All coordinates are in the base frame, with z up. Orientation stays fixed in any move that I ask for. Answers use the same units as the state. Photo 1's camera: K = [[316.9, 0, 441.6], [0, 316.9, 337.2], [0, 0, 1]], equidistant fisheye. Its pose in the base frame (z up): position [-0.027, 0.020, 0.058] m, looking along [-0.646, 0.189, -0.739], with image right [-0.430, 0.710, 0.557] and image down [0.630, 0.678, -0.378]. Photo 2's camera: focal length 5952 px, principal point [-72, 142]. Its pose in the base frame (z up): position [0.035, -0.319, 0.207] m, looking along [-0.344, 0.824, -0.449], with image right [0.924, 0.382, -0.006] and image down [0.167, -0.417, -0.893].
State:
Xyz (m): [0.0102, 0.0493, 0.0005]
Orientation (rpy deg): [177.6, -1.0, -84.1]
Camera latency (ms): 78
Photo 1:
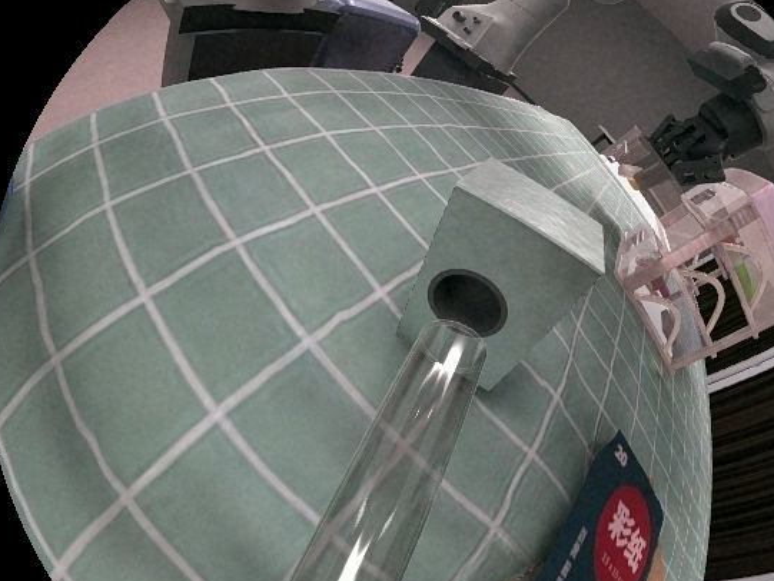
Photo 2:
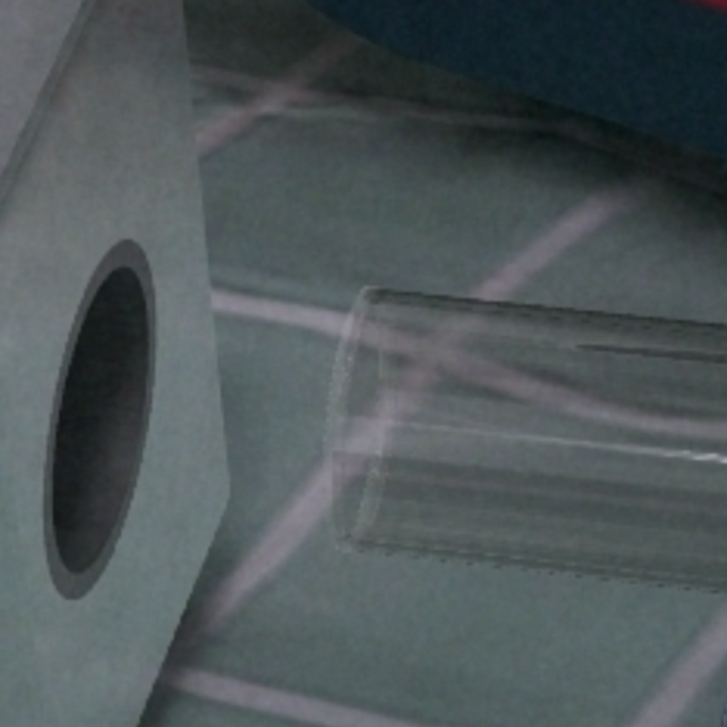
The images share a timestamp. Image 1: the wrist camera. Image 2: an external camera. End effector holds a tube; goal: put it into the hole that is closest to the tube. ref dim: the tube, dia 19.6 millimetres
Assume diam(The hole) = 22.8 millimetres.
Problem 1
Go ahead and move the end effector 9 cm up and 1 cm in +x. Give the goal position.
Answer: [0.0202, 0.0493, 0.0905]
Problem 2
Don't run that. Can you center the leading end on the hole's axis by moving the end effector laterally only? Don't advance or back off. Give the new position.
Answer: [0.0103, 0.0476, -0.0021]
